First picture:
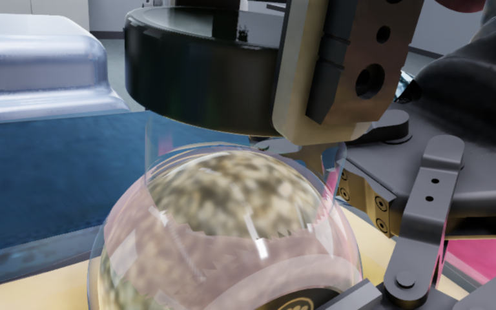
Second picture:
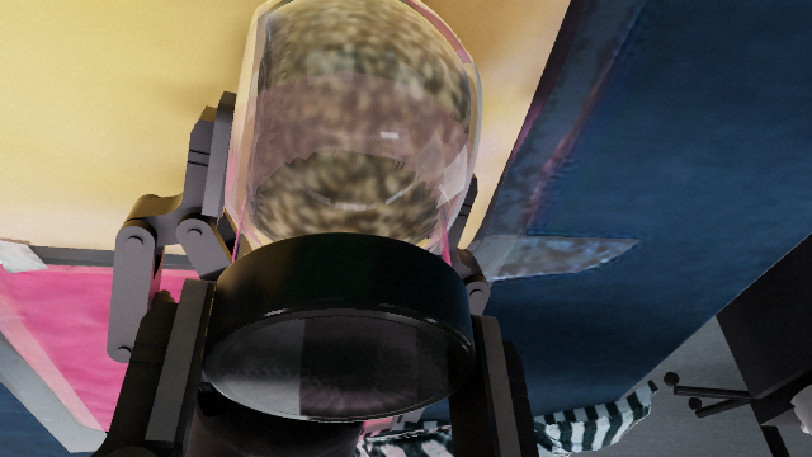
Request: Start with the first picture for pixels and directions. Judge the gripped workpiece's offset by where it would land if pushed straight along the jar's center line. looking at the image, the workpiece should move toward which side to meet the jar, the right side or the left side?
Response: the right side
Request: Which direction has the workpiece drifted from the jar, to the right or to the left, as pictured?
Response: It has drifted to the left.
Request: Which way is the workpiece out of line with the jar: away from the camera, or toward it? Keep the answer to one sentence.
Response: It is out of line toward the camera.
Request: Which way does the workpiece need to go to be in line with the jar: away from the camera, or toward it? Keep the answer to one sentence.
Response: It needs to go away from the camera.
